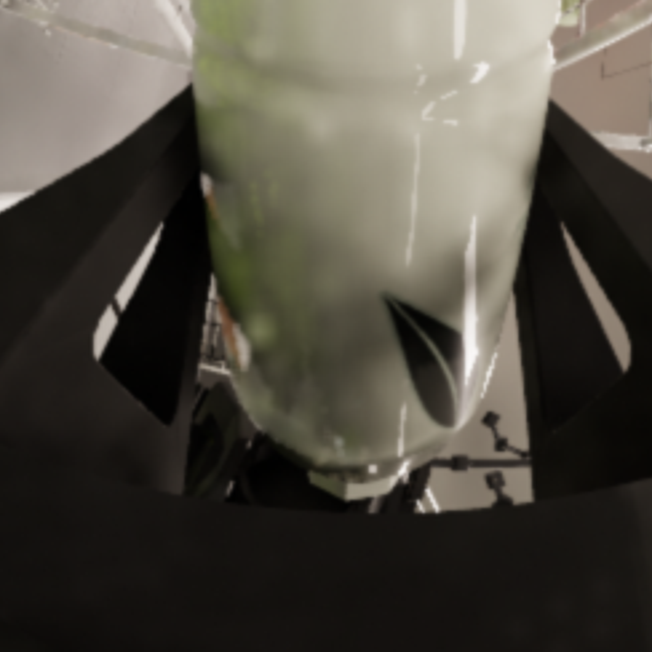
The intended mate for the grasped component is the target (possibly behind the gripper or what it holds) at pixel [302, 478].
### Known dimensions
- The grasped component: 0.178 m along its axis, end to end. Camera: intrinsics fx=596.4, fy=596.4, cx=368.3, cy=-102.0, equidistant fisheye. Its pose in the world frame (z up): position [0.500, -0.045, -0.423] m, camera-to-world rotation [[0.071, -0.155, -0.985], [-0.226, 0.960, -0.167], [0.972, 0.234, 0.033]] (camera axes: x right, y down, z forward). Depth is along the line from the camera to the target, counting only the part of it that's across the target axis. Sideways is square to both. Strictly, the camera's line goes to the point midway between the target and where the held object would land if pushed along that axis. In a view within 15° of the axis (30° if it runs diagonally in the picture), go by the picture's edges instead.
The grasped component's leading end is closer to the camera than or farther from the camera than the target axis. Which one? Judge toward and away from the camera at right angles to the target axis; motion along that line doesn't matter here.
Farther
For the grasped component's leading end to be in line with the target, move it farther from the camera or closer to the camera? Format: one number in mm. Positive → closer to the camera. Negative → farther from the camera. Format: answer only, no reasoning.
9.5
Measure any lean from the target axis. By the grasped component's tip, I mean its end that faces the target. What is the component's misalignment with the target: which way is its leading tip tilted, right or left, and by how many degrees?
Right, 12 degrees
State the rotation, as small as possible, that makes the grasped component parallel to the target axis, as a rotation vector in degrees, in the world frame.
[-12, -4, 1]
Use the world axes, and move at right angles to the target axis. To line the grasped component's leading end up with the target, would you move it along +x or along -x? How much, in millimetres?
+x, 5.5 mm
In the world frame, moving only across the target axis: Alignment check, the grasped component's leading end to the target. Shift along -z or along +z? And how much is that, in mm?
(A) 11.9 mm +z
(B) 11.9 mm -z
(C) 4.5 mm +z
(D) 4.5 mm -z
B
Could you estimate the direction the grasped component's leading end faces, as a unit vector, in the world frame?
[-0.29, 0.94, 0.21]
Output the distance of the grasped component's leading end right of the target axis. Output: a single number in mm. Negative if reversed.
9.1
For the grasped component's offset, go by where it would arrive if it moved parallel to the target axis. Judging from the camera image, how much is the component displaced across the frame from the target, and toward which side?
9.1 mm toward the right
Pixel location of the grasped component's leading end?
(355, 459)
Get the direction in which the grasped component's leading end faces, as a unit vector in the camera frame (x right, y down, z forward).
[-0.03, 0.99, 0.13]
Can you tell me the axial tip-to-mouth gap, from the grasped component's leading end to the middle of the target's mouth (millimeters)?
5.6 mm
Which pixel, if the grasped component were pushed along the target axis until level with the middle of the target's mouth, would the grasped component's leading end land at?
(349, 467)
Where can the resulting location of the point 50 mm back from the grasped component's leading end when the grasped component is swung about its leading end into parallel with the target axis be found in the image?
(414, 357)
